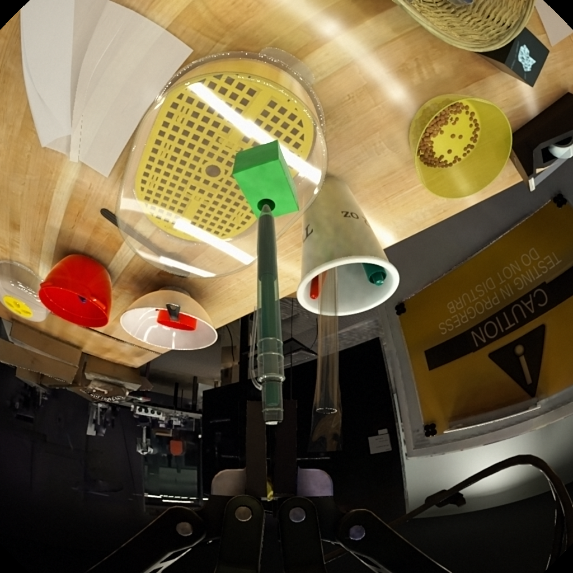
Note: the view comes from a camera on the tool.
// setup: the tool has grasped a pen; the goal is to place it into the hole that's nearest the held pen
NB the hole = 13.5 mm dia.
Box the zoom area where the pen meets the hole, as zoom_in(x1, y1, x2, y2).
zoom_in(220, 140, 330, 250)
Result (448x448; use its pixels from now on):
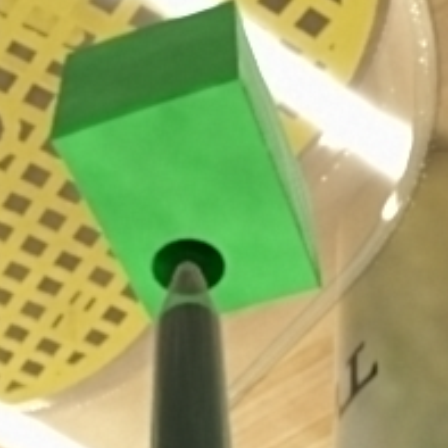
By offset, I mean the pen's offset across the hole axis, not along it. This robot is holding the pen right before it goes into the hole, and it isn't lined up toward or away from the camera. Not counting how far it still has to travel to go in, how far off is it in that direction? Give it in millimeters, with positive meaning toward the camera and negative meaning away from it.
+8.3 mm
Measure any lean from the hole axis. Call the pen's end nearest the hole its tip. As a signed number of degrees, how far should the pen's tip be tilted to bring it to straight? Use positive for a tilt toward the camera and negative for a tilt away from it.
+7.3°
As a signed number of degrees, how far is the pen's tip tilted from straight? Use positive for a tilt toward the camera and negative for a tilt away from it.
-7.3°
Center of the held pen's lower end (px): (187, 266)
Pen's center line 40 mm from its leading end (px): (189, 415)
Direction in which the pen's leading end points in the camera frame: [-0.07, -0.76, 0.65]
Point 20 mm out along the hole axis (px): (188, 341)
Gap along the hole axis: 10.0 mm
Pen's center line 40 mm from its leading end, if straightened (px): (187, 441)
